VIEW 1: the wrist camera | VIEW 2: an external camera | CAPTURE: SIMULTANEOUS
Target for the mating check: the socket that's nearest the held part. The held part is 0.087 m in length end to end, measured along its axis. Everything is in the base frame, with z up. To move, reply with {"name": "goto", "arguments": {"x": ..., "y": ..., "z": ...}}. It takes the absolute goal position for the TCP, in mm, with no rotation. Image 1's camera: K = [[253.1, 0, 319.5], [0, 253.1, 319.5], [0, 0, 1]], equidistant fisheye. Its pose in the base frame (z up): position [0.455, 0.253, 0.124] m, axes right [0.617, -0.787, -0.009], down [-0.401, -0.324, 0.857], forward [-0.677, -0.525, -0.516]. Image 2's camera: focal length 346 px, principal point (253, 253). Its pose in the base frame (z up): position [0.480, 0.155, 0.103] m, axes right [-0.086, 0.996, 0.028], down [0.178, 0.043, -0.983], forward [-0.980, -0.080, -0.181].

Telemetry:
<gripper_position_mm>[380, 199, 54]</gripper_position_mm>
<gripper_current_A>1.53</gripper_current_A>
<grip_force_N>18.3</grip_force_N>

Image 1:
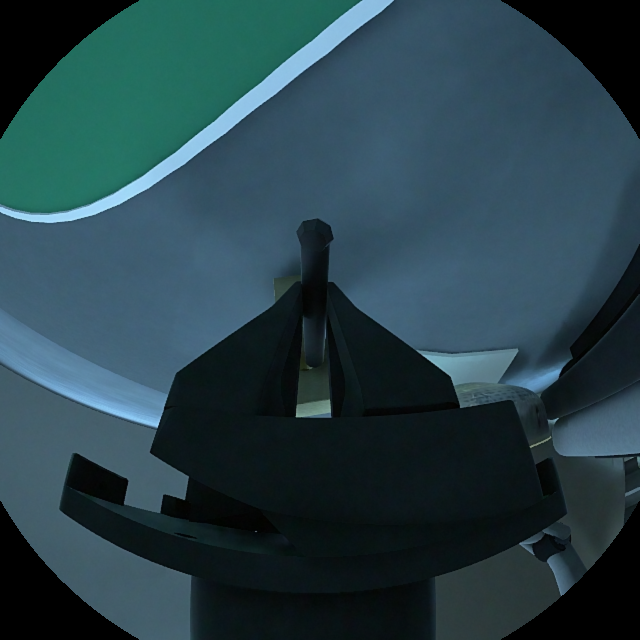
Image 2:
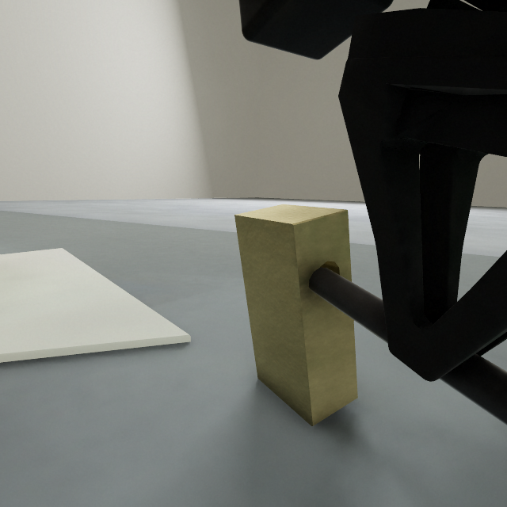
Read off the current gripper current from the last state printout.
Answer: 1.53 A
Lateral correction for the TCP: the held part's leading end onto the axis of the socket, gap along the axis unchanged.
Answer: {"name": "goto", "arguments": {"x": 376, "y": 204, "z": 54}}
